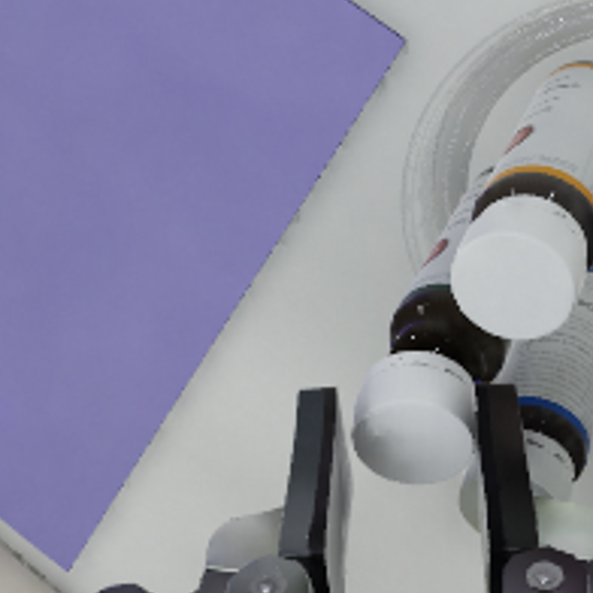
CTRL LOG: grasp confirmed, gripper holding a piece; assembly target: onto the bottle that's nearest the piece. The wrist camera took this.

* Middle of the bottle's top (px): (431, 374)
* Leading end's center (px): (419, 392)
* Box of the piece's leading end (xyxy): [363, 350, 475, 431]
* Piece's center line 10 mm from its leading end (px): (414, 431)
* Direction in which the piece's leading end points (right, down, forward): [0.11, -0.49, 0.86]
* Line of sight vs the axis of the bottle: 42.9°
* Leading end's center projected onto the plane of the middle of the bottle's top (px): (432, 365)

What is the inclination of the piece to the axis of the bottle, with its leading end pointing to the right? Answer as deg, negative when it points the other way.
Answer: -14.0

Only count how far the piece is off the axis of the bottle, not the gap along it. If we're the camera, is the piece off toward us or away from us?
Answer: toward us

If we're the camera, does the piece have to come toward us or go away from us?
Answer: away from us
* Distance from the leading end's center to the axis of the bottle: 0.0023 m
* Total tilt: 14.2°
